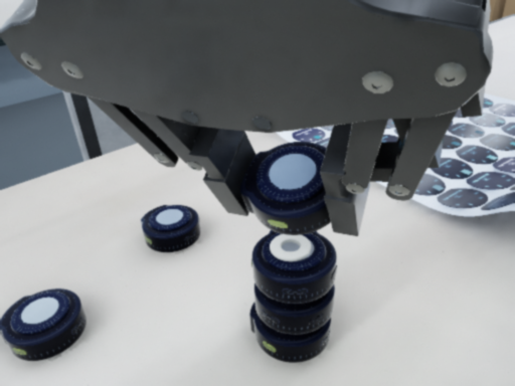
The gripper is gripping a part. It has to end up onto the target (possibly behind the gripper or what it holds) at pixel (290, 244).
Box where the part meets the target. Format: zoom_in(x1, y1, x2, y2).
zoom_in(210, 140, 380, 310)
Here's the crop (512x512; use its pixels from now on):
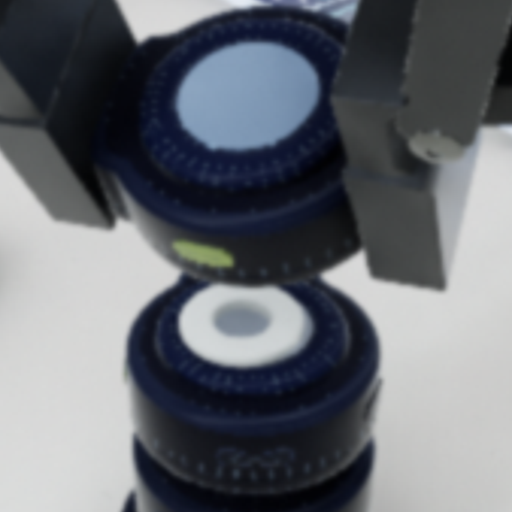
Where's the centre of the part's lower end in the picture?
(257, 170)
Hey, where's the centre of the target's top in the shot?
(241, 316)
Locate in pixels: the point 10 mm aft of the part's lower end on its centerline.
(241, 107)
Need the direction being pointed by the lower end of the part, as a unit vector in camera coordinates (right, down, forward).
[0.22, 0.62, 0.75]
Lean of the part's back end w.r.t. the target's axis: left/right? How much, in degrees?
9° left
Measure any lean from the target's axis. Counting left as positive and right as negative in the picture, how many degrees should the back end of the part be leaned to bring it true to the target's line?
-9°
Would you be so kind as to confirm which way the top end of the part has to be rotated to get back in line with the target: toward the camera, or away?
Away
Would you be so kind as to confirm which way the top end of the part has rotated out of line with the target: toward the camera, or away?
Toward
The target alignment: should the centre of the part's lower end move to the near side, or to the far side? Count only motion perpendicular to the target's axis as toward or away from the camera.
Far side
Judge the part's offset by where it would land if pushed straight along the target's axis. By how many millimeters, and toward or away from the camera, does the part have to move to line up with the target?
1.4 mm away from the camera.
